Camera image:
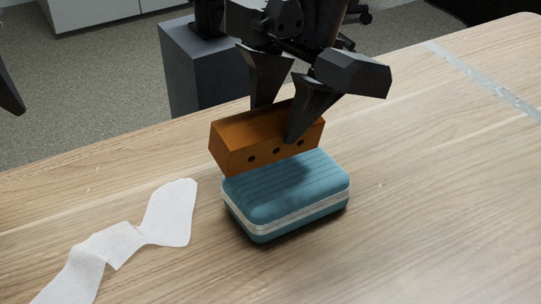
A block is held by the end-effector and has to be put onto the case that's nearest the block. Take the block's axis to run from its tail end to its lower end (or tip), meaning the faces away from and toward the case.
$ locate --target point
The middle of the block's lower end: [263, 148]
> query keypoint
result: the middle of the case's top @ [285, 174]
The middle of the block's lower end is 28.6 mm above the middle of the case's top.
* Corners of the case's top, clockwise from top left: [223, 173], [311, 140], [348, 175], [255, 213]
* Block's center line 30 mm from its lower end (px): [268, 127]
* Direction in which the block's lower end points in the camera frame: [-0.15, 0.65, 0.75]
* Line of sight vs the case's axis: 50°
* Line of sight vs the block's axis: 42°
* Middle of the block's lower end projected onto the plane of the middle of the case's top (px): [264, 170]
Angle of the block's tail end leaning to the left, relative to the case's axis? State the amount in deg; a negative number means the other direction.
-10
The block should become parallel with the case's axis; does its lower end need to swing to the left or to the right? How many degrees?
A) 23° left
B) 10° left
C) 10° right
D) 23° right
C
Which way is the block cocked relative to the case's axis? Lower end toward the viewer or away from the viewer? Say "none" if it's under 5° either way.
Away
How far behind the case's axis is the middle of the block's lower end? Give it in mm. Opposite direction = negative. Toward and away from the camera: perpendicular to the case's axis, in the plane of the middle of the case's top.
7.3
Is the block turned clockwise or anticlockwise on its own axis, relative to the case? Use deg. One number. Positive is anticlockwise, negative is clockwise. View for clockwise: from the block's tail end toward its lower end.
0
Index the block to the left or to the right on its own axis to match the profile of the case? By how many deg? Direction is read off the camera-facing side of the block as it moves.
0°
